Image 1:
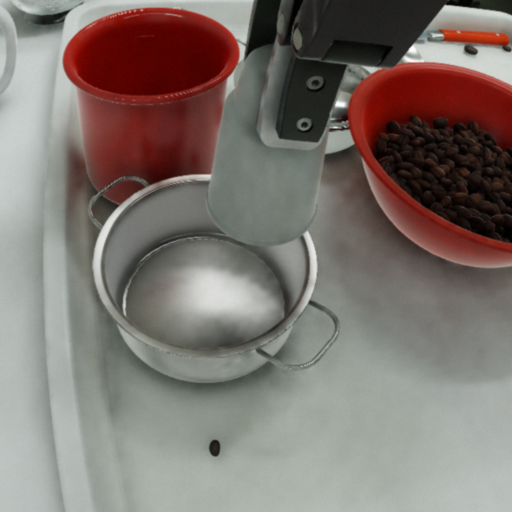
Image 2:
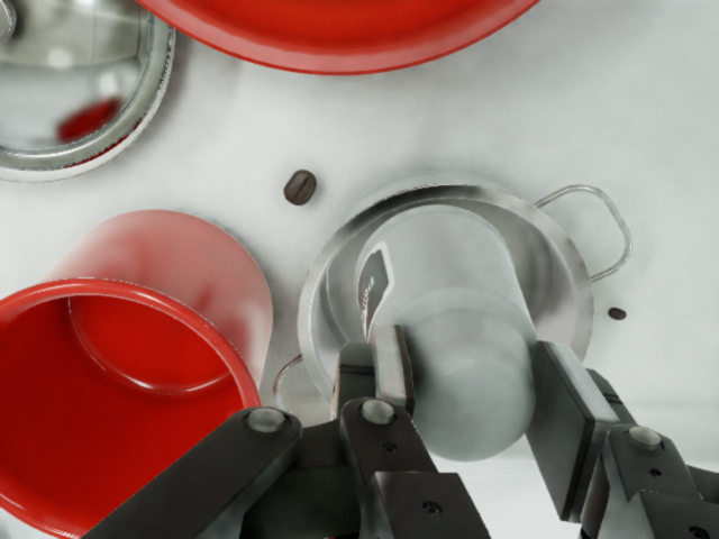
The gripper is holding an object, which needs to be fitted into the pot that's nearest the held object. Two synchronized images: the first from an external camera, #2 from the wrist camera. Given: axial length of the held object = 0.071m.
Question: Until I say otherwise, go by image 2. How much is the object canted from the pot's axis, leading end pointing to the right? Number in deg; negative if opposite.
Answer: 0
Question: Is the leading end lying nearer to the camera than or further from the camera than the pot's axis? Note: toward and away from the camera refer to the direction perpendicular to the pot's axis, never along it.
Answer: nearer
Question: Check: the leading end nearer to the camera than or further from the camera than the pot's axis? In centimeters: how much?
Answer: 2.6 cm nearer
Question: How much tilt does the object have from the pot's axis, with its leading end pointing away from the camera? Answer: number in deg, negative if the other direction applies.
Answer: 0
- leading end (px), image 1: [261, 203]
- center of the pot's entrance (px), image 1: [204, 254]
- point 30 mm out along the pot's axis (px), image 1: [206, 206]
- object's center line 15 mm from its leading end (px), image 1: [265, 177]
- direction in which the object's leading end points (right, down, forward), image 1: [-0.25, 0.62, 0.74]
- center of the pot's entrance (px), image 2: [445, 327]
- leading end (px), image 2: [433, 280]
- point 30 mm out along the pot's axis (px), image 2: [457, 373]
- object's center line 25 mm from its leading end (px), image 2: [444, 317]
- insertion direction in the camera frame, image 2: [-0.01, -0.39, 0.92]
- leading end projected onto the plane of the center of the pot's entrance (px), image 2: [427, 255]
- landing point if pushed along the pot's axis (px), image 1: [257, 232]
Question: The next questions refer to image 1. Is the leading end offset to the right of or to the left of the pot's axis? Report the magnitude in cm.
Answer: 2.2 cm right
